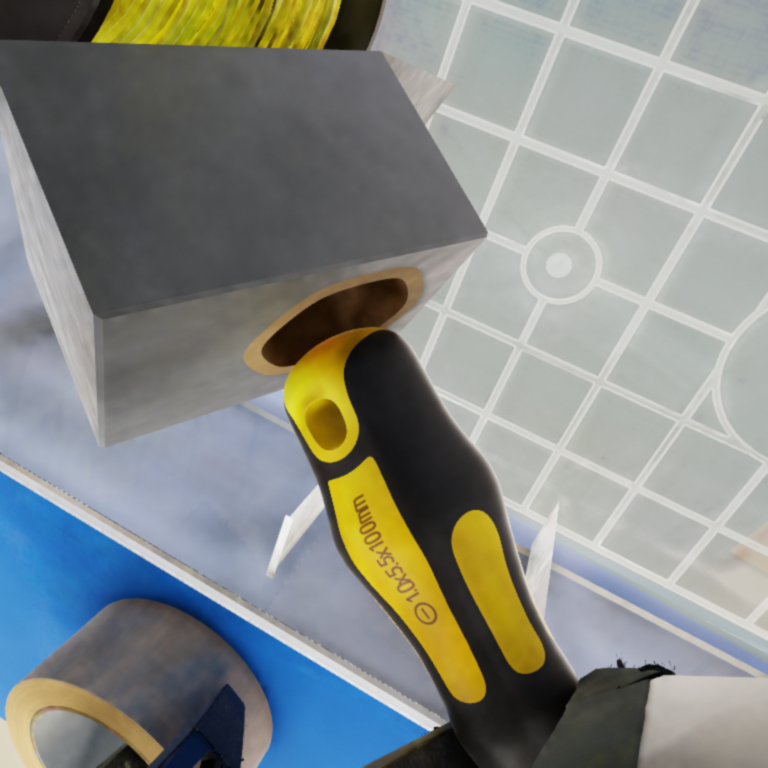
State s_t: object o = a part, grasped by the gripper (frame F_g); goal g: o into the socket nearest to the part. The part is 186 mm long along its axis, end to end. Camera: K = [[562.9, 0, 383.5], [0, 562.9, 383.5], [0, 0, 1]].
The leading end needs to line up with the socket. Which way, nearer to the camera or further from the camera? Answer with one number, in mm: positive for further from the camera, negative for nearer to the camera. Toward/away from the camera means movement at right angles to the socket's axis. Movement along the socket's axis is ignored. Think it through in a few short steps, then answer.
Leading end at (331, 343), socket at (337, 325)
Gap along the axis ≈ 0.8 mm
Pushed straight in, it lands at (329, 339)
Its miss has a component of 8.8 px further from the camera
Scale that way ≈ 1.89 px/mm
Offset = 8.8 / 1.89 = 4.7 mm
Answer: -4.7
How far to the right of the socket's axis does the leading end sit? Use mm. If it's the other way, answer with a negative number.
-2.2
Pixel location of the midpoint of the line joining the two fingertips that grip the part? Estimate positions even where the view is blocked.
(535, 719)
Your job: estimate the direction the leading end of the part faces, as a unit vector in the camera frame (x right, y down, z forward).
[-0.45, -0.87, 0.19]
